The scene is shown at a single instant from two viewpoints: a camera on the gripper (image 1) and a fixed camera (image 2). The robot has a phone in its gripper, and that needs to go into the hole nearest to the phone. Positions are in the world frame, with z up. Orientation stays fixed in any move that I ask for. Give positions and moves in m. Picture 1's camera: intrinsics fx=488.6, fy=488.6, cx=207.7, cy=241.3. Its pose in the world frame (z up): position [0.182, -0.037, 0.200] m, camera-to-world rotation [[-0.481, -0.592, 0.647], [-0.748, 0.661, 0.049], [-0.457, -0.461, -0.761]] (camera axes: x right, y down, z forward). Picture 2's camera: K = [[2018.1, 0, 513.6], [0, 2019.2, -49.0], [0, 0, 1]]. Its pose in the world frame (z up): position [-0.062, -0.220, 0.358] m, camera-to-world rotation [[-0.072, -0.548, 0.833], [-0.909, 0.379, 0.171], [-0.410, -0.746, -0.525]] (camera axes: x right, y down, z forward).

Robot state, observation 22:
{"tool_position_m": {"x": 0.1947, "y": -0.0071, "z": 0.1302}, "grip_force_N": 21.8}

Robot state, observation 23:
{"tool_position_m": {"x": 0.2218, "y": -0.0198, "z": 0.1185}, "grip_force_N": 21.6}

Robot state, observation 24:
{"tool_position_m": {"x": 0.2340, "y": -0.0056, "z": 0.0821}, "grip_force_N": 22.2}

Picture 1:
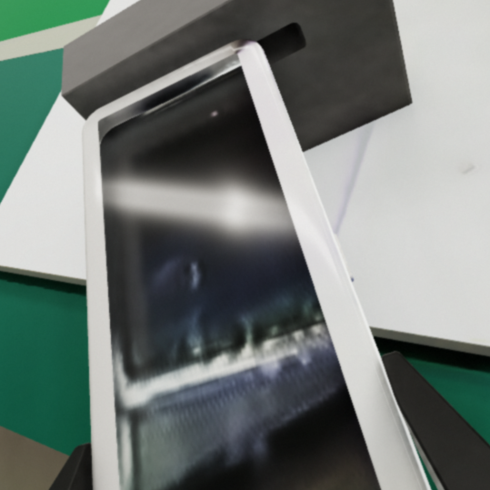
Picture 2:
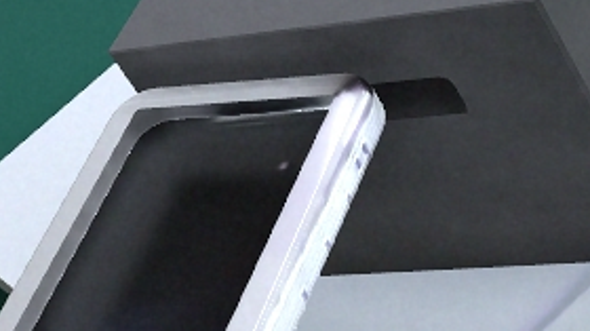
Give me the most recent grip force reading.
22.2 N
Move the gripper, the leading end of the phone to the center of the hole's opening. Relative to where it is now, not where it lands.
{"x": -0.0037, "y": -0.0151, "z": -0.0097}
